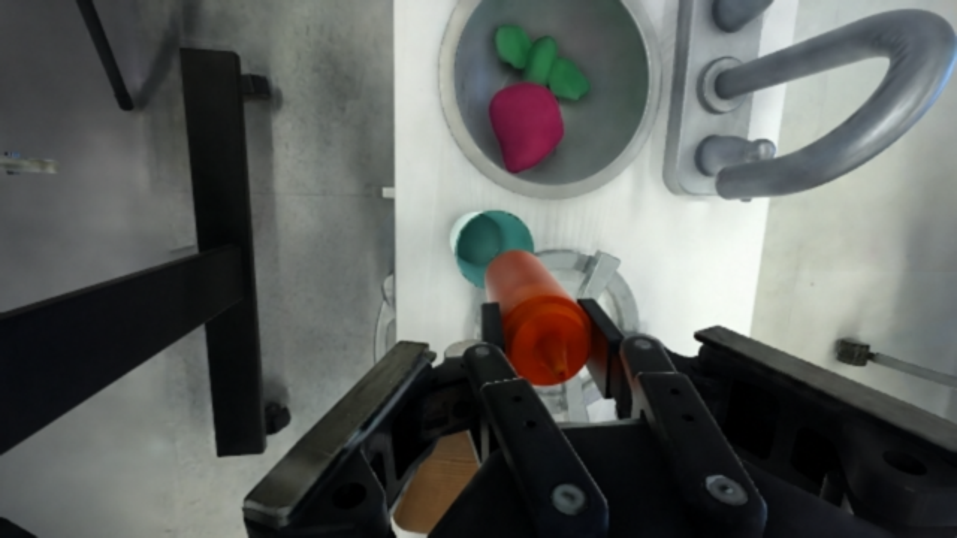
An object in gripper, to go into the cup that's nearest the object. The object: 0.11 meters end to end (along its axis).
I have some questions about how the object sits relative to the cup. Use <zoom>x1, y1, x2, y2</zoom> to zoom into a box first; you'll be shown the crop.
<zoom>390, 150, 680, 440</zoom>
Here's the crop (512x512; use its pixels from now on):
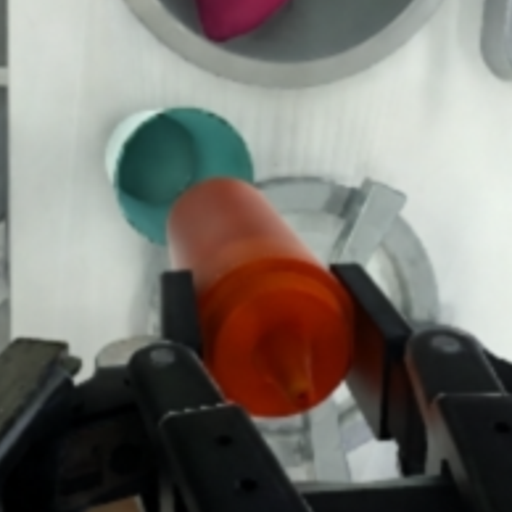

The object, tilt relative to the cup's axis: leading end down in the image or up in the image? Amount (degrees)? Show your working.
Leading end at [219, 229]
50 mm back along its center line: [246, 283]
If it were straight, that would be at [270, 270]
The difference has a component of 13.1 px down in the image
At about 3.94 px/mm, that's 13.1 / 3.94 = 3.3 mm
Its rear end leans asin(3.3 / 50) = 4° that way, so its leading end points up in the image
Answer: Up, 4 degrees

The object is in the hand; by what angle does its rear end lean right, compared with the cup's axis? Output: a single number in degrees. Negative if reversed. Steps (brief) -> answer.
Leading end at [219, 229]
50 mm back along its center line: [246, 283]
If it were straight, that would be at [270, 270]
The difference has a component of 23.3 px left
At about 3.93 px/mm, that's 23.3 / 3.93 = 5.9 mm
Its rear end leans asin(5.9 / 50) = 7° that way, so its leading end points right
Answer: -7

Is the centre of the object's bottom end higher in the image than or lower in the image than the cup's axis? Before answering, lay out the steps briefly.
Leading end at [219, 229], cup at [185, 179]
Gap along the axis ≈ 18.9 mm
Pushed straight in, it lands at [205, 218]
Its miss has a component of 39.3 px down in the image
Scale that way ≈ 2.97 px/mm
Offset = 39.3 / 2.97 = 13.2 mm
Answer: Lower

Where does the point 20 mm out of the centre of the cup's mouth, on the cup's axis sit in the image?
[198, 188]

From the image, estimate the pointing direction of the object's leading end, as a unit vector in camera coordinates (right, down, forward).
[-0.05, -0.24, 0.97]

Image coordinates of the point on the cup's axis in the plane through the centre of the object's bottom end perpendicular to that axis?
[197, 187]
